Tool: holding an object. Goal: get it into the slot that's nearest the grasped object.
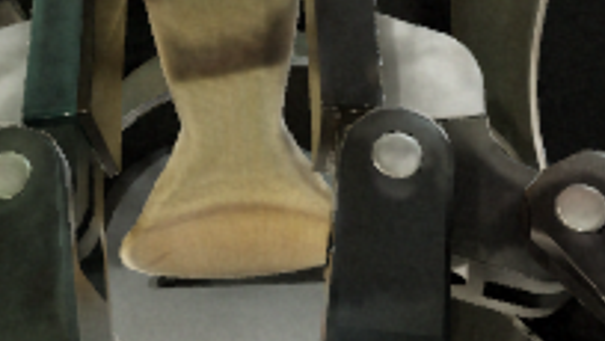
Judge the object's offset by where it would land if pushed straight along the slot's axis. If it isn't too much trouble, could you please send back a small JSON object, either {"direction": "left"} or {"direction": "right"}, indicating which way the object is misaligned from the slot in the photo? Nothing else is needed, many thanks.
{"direction": "left"}

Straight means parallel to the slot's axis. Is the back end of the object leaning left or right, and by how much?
Left, 11°

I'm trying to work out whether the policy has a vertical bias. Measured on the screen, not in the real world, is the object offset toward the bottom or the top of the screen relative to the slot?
Bottom

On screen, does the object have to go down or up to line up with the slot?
Up

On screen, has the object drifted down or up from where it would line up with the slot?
Down
